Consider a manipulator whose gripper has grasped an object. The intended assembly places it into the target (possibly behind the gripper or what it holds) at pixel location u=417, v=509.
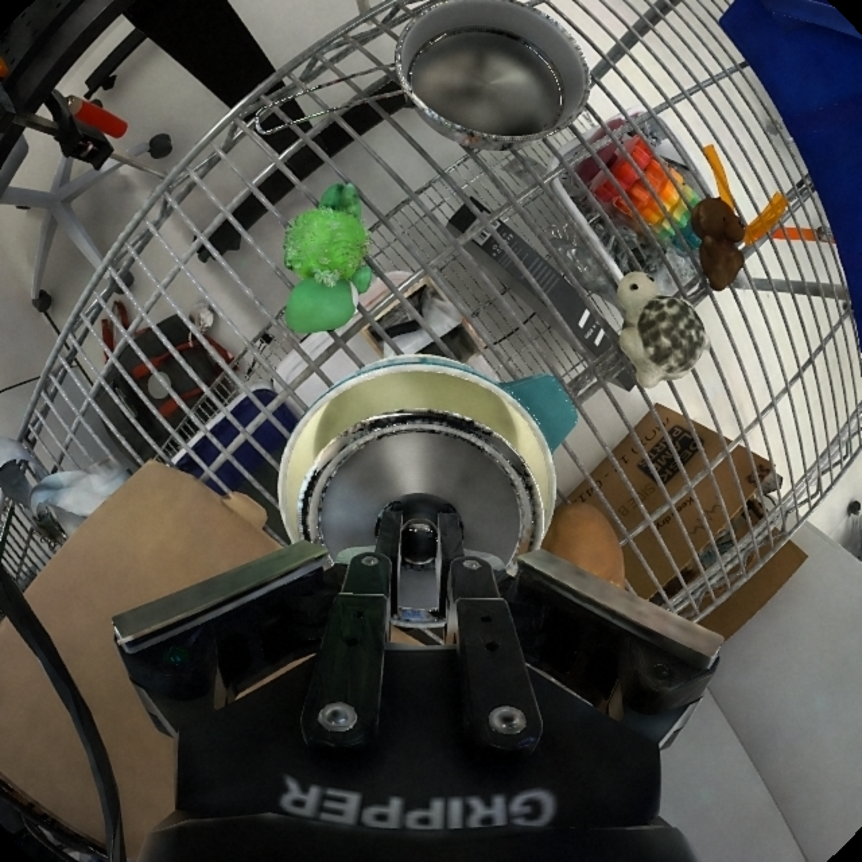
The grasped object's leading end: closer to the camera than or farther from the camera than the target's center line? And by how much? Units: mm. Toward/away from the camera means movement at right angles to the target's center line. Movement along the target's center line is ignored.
0 mm

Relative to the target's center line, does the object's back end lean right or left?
left

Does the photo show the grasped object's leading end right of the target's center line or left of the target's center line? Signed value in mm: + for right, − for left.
+1

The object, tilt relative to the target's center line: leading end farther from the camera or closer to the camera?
farther

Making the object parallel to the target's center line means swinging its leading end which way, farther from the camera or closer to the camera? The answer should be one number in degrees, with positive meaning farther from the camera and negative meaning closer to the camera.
-5
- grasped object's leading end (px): (419, 529)
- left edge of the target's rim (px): (283, 510)
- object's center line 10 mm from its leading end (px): (419, 541)
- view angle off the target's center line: 30°
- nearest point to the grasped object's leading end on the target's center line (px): (418, 529)
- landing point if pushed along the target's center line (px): (419, 509)
